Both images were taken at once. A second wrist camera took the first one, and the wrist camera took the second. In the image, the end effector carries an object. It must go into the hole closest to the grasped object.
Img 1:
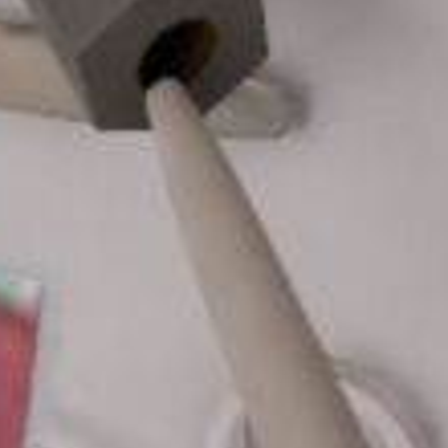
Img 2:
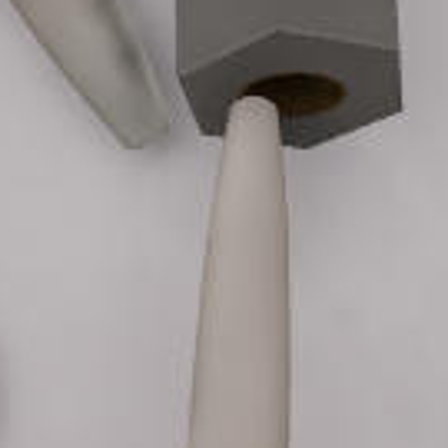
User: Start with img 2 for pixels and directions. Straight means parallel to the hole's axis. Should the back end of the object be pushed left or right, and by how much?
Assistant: Right, 3°

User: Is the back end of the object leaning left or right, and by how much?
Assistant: Left, 3°

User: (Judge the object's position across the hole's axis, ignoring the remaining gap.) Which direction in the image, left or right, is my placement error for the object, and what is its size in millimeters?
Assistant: Left, 6.2 mm

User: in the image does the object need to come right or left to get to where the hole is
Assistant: right

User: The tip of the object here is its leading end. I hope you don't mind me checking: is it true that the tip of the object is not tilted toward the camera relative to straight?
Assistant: Yes
